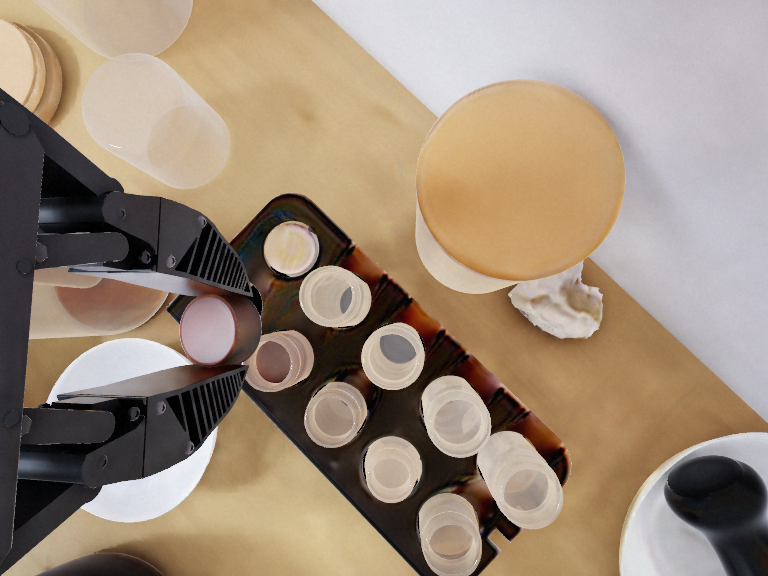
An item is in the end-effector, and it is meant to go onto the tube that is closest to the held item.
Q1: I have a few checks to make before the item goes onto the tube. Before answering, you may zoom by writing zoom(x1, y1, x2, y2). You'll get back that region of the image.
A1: zoom(120, 200, 330, 410)
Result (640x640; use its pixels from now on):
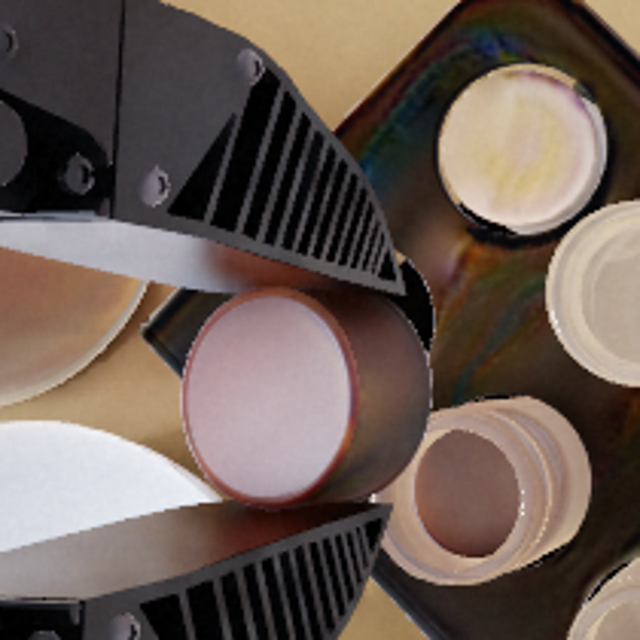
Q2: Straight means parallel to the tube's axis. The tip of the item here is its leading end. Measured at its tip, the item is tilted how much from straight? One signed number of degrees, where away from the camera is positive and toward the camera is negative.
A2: -15°
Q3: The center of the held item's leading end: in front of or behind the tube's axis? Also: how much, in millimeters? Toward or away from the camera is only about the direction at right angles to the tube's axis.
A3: 7.8 mm behind
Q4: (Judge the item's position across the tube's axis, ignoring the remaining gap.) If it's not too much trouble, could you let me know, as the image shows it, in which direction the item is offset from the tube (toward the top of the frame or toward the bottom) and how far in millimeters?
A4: Toward the top of the frame, 18.1 mm
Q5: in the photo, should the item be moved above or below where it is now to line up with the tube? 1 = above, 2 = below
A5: 2
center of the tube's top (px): (449, 499)
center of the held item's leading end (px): (341, 393)
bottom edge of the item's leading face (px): (354, 502)
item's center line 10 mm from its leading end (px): (292, 395)
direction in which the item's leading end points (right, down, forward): [0.33, 0.07, 0.94]
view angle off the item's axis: 39°
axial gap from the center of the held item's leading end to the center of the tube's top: 14.9 mm
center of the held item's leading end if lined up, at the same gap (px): (413, 510)
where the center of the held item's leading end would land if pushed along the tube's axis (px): (383, 391)
